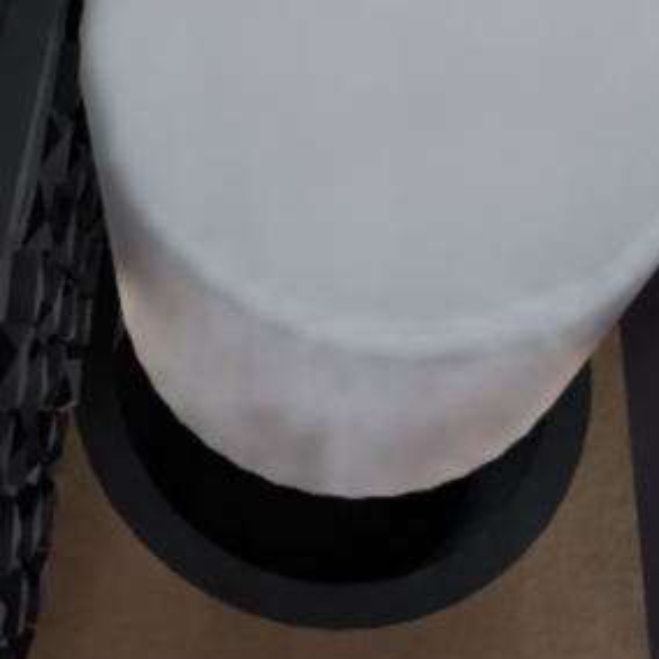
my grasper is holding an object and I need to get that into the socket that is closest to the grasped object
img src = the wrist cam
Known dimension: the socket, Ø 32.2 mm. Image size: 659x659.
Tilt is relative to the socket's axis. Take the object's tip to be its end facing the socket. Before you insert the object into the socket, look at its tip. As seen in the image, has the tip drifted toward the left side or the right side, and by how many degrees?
The right side, 6.9 degrees

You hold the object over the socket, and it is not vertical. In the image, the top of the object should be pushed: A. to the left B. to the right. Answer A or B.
B

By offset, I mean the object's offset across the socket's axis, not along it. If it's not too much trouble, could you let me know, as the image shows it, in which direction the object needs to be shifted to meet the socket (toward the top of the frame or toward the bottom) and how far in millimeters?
Toward the bottom of the frame, 3 mm

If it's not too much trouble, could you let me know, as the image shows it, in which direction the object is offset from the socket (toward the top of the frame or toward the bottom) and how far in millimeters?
Toward the top of the frame, 3 mm

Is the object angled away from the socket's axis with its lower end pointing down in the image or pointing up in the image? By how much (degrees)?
down, 0.4°

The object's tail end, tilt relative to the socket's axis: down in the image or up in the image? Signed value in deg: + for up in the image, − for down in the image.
0.4
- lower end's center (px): (357, 266)
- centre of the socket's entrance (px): (338, 360)
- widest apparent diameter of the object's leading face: 472 px
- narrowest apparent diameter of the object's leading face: 445 px
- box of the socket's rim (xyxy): [114, 153, 550, 583]
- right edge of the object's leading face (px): (590, 272)
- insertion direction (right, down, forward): [-0.20, 0.27, 0.94]
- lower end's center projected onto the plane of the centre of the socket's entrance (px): (321, 322)
